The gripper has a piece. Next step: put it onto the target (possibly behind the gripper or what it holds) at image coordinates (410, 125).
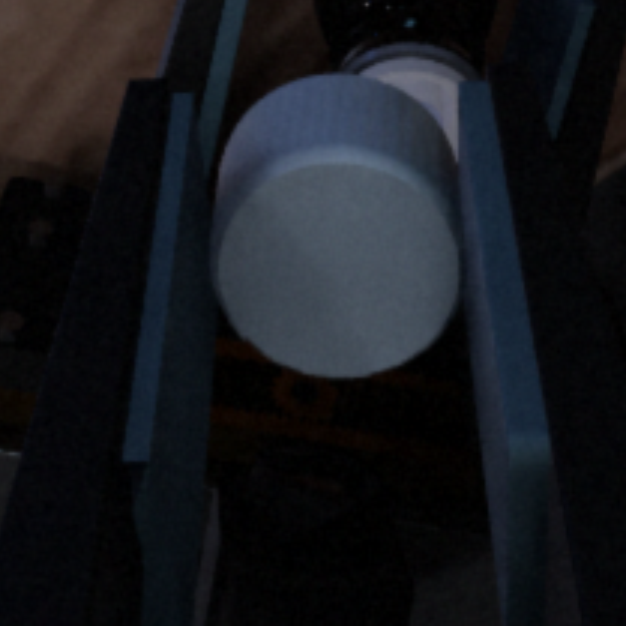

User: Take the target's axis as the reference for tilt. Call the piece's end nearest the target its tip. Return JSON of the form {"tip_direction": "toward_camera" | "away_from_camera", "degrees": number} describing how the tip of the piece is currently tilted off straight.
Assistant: {"tip_direction": "away_from_camera", "degrees": 15}

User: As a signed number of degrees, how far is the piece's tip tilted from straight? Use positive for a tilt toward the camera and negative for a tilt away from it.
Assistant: -15°

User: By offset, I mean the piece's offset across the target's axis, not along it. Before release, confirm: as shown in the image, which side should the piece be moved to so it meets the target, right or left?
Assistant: Right

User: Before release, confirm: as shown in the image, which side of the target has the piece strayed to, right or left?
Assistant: Left
